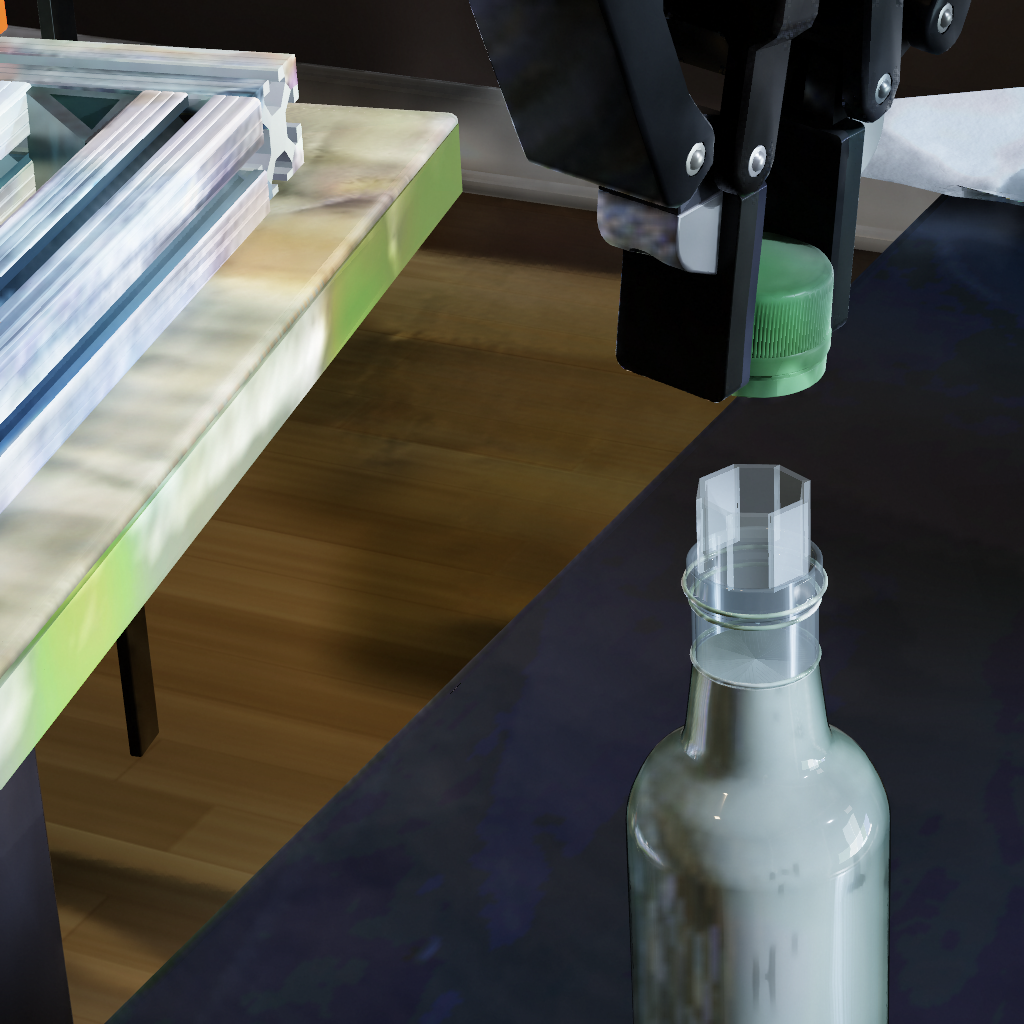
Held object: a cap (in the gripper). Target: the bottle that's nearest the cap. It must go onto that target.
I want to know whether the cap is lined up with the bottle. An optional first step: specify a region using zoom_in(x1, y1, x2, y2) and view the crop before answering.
zoom_in(510, 260, 960, 710)
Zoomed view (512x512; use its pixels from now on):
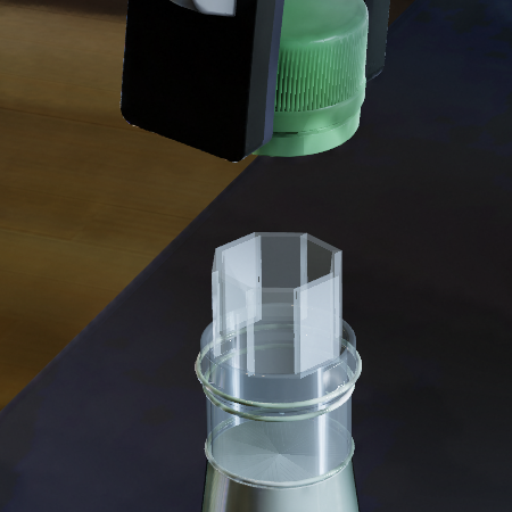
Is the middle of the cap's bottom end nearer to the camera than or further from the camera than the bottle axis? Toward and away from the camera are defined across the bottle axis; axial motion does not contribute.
Nearer
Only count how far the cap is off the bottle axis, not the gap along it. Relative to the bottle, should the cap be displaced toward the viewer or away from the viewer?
Away from the viewer
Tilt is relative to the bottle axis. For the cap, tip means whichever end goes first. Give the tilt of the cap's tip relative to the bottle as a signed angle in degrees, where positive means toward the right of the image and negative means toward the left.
-4°
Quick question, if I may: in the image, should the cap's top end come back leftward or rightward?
It should come back 4° leftward.
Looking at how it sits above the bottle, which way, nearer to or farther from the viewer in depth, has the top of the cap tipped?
Toward the viewer
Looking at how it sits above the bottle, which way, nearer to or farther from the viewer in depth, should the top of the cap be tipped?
Away from the viewer
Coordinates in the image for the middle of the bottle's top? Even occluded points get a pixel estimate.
[276, 261]
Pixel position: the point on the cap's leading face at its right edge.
[359, 121]
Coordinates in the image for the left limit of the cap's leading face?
[187, 112]
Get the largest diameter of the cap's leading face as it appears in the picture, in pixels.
171
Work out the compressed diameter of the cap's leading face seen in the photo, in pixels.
79
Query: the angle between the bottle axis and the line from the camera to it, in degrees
62
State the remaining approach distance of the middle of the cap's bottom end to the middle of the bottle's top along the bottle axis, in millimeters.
30 mm
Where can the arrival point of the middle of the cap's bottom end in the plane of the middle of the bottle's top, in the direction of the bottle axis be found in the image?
[275, 298]
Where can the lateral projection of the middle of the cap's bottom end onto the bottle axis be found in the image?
[274, 82]
